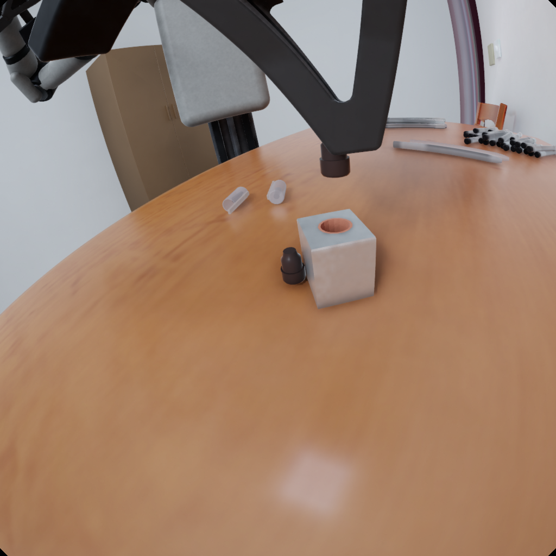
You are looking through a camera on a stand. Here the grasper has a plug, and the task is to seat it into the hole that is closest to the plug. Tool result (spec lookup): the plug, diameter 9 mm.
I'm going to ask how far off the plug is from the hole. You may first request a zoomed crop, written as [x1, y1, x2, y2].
[280, 130, 390, 240]
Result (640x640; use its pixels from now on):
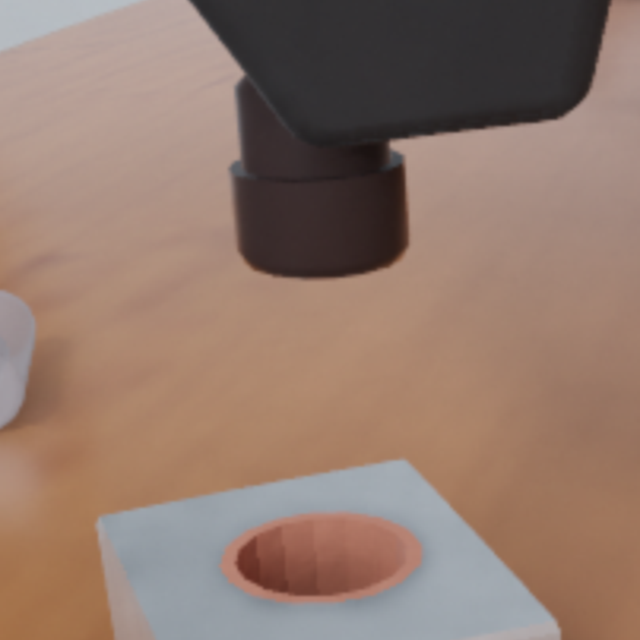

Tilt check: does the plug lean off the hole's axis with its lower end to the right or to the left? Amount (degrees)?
1° left

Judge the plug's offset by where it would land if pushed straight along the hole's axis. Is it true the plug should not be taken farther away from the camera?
Yes

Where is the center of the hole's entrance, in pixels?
(321, 555)

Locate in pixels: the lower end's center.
(325, 263)

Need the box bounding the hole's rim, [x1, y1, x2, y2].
[236, 518, 406, 595]

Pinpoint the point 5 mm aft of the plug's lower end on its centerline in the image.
(317, 173)

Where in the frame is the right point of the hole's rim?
(408, 550)

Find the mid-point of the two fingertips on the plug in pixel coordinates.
(447, 124)

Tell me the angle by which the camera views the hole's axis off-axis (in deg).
63

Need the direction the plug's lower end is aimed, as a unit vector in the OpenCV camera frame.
[0.16, 0.79, 0.59]

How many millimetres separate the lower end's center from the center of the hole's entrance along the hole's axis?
16 mm

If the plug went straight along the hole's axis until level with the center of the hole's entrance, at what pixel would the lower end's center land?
(349, 538)
